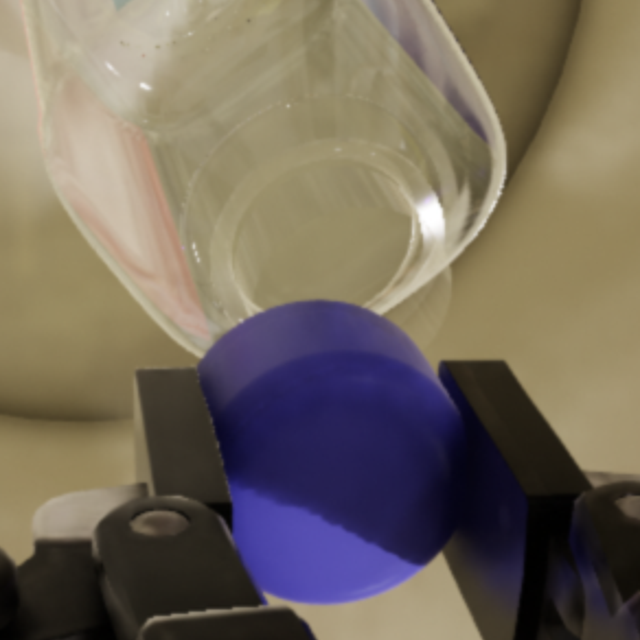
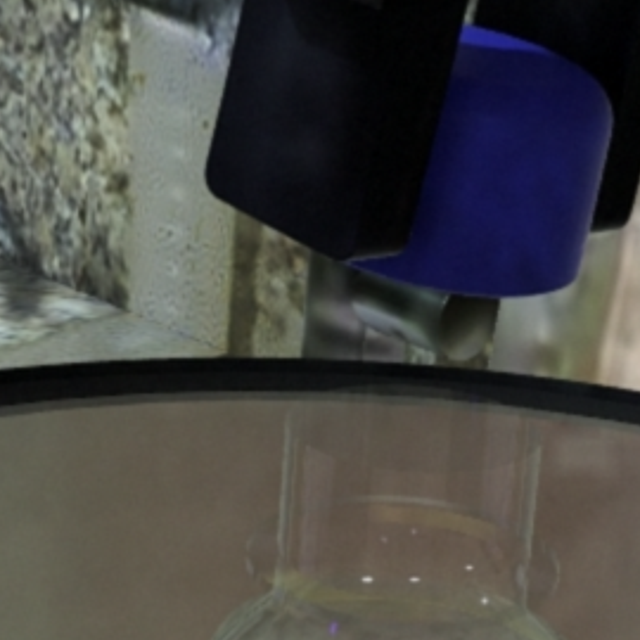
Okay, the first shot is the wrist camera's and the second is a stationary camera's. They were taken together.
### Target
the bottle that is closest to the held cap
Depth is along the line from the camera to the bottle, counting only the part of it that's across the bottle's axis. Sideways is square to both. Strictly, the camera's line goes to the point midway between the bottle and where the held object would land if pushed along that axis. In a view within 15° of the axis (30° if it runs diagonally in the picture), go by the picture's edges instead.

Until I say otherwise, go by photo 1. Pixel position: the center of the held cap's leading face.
(307, 423)
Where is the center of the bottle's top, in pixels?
(352, 300)
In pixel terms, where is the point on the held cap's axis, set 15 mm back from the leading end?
(331, 477)
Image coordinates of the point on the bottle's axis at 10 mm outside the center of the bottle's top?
(371, 338)
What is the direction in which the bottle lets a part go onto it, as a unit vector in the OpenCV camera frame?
[-0.09, -0.56, 0.83]
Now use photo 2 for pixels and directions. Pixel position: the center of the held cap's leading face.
(429, 239)
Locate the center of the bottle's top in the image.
(414, 426)
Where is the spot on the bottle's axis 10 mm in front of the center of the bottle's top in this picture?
(422, 330)
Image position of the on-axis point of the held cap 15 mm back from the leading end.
(461, 100)
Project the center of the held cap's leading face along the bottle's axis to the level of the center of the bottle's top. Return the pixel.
(417, 389)
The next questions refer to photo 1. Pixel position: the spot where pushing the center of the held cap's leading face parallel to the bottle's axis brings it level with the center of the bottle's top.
(280, 357)
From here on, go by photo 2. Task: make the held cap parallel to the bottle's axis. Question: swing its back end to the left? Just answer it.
Yes
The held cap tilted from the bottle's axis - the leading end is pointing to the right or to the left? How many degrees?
7.7° left
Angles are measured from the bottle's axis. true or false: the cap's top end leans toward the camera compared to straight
true
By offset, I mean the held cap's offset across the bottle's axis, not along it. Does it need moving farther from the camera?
No.
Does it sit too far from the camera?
Yes.
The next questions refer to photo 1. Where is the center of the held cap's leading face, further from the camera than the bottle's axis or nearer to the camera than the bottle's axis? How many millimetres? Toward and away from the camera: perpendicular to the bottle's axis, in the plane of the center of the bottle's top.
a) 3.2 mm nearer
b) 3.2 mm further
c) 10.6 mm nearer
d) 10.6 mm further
b
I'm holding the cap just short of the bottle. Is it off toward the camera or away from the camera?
It's off away from the camera.
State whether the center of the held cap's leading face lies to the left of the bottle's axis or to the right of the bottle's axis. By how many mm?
11.1 mm left
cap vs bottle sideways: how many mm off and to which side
11.1 mm, left
